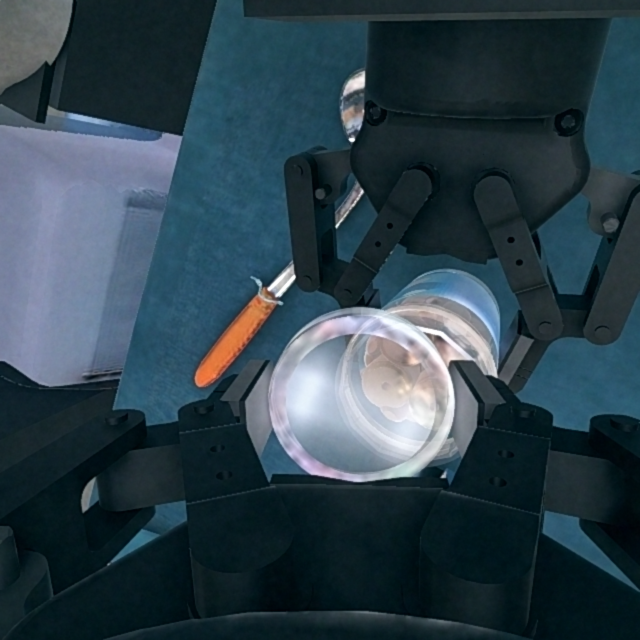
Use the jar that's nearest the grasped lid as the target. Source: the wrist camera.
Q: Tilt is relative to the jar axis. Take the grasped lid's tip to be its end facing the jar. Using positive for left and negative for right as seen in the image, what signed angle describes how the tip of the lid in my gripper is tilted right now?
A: 15°
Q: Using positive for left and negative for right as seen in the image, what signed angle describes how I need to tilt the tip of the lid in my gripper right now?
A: -15°
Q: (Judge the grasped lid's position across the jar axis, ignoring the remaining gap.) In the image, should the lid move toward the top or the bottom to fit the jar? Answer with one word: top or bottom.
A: bottom
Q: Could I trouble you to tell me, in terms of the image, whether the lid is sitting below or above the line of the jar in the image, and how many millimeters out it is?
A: Above, 3 mm
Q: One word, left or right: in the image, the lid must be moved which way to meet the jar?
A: right
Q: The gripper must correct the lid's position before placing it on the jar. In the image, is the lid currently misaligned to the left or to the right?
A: To the left
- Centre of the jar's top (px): (406, 395)
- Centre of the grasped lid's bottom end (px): (359, 392)
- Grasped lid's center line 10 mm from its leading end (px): (359, 404)
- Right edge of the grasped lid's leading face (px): (448, 397)
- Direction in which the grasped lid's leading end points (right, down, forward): [0.10, -0.20, 0.97]
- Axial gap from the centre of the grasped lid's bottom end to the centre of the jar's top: 11 mm
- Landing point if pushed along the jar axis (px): (368, 381)
